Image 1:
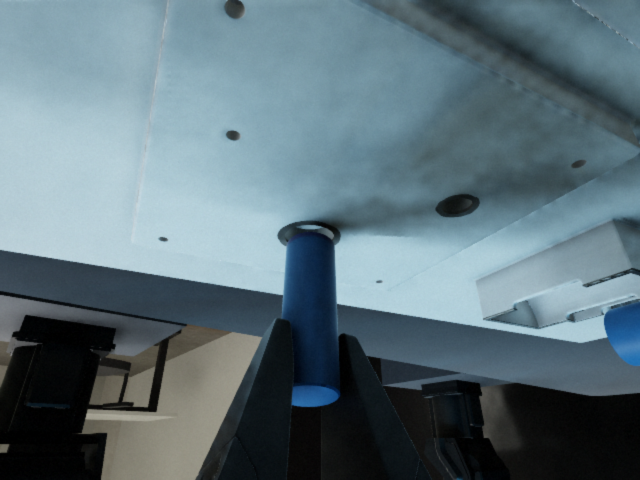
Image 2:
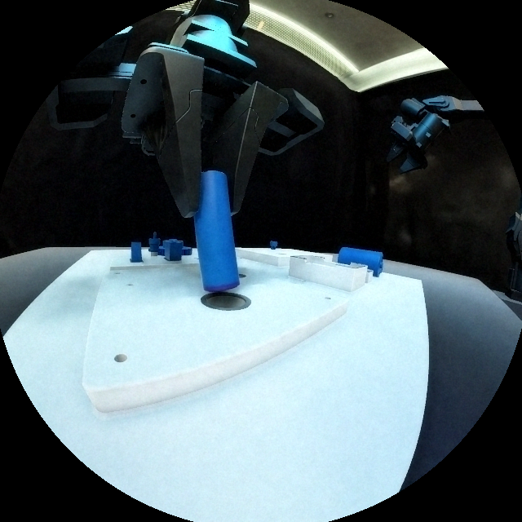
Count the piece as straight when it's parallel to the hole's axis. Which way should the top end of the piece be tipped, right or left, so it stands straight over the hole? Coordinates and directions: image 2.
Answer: It should be tipped right.
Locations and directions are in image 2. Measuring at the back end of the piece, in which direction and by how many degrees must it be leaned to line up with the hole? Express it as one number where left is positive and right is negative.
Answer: -11°
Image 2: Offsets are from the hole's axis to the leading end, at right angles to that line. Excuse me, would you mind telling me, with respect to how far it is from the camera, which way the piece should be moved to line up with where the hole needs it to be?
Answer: Nearer the camera
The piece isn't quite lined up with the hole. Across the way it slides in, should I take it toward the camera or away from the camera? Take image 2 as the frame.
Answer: toward
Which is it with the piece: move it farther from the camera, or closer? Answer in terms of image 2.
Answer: Move it closer to the camera, 1.9 mm.
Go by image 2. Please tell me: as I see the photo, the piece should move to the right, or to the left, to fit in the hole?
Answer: To the right
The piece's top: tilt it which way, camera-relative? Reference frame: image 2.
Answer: Toward the camera.
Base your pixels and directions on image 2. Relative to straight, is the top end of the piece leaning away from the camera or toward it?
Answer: It leans 7 degrees away from the camera.
